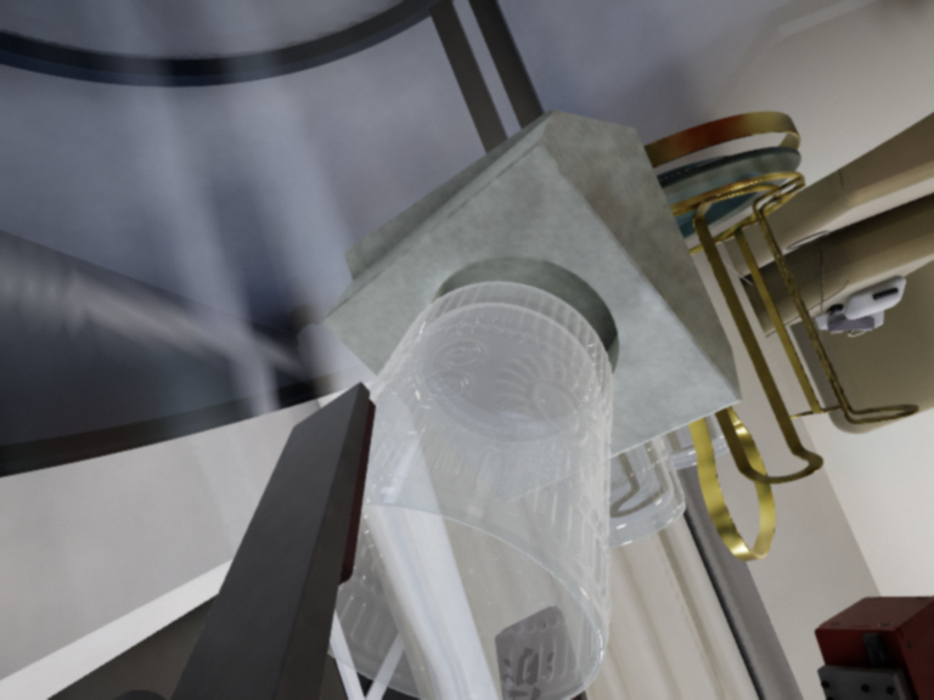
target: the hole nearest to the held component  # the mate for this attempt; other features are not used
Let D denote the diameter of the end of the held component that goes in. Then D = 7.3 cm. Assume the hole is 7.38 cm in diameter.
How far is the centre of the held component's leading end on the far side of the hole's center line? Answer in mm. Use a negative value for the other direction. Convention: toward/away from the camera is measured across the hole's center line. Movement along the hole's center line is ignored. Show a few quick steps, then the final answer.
Leading end at (507, 366), hole at (518, 345)
Gap along the axis ≈ 20.9 mm
Pushed straight in, it lands at (518, 334)
Its miss has a component of 10.0 px toward the camera
Scale that way ≈ 2.2 px/mm
Offset = 10.0 / 2.2 = 4.5 mm
Final answer: -4.5

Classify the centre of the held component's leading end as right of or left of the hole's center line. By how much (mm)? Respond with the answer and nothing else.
1.3 mm left

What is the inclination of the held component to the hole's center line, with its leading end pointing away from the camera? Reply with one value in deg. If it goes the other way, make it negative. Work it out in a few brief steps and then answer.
If it were straight, the held component would be seen about 37° from end-on
It's seen about 38° from end-on
Its rear end leans 38 - 37 = 1° away from the camera, so its leading end points toward the camera
Final answer: -1

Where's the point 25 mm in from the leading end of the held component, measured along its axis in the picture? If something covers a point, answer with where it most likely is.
(492, 413)

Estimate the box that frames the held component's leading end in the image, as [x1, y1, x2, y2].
[414, 279, 608, 439]

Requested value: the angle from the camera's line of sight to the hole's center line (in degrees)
35

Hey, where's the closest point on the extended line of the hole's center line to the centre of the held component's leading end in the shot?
(508, 377)
